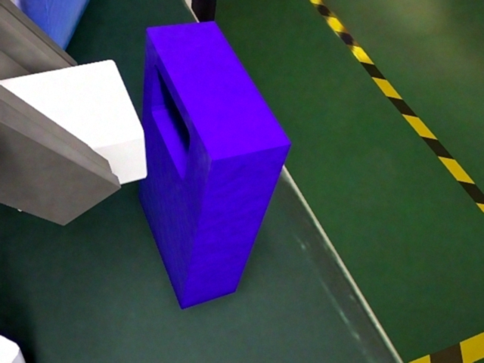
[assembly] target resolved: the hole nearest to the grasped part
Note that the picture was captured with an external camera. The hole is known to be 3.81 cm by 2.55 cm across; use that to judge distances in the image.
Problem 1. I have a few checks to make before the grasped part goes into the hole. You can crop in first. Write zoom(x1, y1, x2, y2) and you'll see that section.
zoom(50, 0, 290, 240)
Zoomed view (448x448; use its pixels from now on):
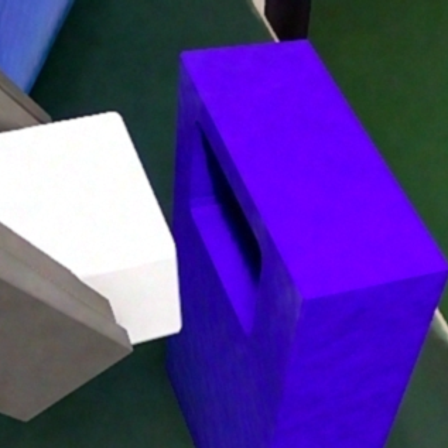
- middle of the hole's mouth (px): (222, 228)
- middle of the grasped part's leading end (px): (150, 220)
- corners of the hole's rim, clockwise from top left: (195, 113), (263, 253), (249, 343), (189, 208)
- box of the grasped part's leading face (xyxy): [117, 104, 184, 337]
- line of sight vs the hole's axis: 74 degrees
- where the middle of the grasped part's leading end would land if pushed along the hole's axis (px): (222, 208)
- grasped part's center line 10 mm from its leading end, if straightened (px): (96, 229)
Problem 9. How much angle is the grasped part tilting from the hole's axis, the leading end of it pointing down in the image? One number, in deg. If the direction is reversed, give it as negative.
-3
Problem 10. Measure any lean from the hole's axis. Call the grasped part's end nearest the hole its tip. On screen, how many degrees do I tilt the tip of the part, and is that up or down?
3°, down
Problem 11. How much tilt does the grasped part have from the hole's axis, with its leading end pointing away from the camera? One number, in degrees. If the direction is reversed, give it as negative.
-4
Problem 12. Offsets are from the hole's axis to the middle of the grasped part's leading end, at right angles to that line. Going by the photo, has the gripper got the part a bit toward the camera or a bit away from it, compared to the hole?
A bit toward the camera, 3 mm.
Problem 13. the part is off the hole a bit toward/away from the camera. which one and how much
toward, 3 mm
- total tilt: 5 degrees
